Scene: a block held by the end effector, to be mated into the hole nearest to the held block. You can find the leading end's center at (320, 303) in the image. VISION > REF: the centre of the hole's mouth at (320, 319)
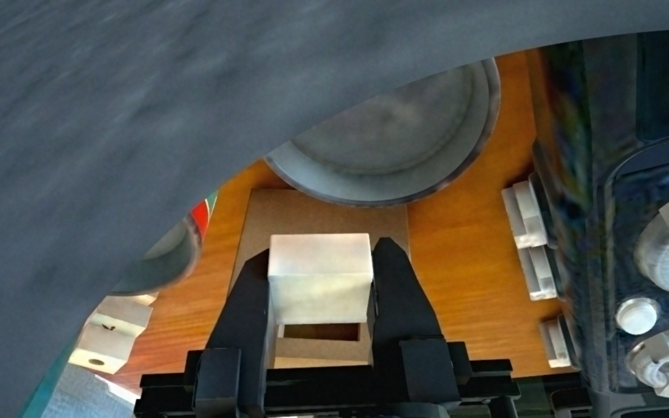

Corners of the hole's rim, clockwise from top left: (282, 299), (360, 303), (360, 341), (277, 337)
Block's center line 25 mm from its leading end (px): (320, 261)
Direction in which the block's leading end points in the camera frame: [-0.02, 0.67, 0.74]
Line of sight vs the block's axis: 30°
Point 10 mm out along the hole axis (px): (320, 307)
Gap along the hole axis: 22.5 mm
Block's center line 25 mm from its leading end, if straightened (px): (320, 263)
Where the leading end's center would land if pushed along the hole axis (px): (321, 333)
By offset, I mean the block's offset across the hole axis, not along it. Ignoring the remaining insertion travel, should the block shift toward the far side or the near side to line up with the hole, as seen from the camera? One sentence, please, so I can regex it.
It should shift toward the far side.
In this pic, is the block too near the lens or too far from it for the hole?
Too near
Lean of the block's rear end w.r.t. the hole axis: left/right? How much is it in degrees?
0°
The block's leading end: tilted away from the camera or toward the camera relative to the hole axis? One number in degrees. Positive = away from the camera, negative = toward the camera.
-1
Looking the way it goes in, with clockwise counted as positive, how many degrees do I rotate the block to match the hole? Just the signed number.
+5
